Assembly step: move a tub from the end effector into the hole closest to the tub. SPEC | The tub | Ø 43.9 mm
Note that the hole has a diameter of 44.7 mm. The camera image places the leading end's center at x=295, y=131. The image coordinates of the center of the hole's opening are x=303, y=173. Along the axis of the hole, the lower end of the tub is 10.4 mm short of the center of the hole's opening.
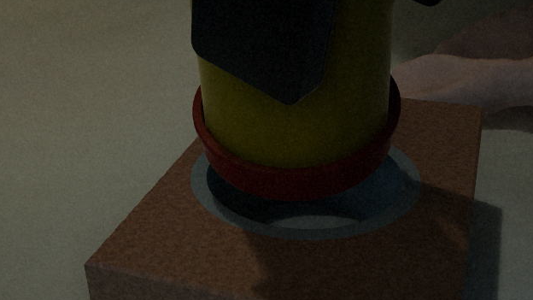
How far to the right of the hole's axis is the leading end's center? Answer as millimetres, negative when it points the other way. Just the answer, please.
-2
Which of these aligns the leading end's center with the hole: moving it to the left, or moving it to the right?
right
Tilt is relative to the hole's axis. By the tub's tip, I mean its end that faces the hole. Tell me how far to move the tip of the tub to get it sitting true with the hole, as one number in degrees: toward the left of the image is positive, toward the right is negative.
2°
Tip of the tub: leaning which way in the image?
Right
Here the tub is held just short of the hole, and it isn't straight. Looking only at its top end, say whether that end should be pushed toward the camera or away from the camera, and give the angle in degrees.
Away from the camera, 17°
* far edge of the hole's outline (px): x=304, y=129
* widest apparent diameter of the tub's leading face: 190 px
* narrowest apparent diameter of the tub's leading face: 131 px
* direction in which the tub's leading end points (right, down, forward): [0.11, 0.67, 0.73]
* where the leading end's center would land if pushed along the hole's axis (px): x=294, y=172
